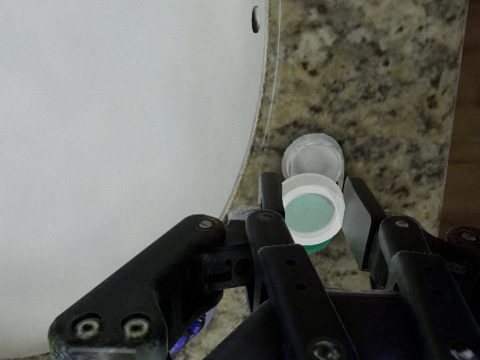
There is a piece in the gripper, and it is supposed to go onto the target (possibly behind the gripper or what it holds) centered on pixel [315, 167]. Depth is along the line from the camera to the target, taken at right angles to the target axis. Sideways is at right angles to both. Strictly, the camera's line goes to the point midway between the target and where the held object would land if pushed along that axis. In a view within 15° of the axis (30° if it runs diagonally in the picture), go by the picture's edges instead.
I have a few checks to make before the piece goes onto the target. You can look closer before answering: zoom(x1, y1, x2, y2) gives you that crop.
zoom(220, 120, 370, 270)
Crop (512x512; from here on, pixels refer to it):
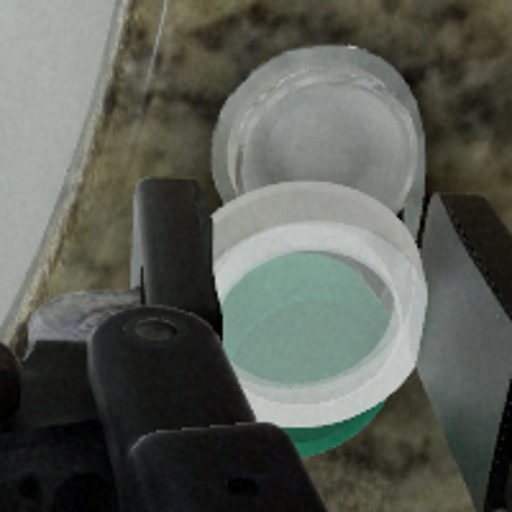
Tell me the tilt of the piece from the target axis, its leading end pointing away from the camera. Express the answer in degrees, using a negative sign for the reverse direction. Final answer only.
-2
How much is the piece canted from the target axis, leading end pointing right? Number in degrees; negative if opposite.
7
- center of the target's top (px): (327, 163)
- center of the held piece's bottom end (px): (296, 292)
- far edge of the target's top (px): (370, 234)
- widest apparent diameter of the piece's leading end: 254 px
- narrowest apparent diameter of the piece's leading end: 212 px
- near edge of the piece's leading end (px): (235, 197)
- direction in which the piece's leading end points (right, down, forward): [0.01, -0.46, 0.89]
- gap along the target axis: 29 mm
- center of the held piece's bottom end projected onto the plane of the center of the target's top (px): (250, 205)
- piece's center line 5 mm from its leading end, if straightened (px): (306, 309)
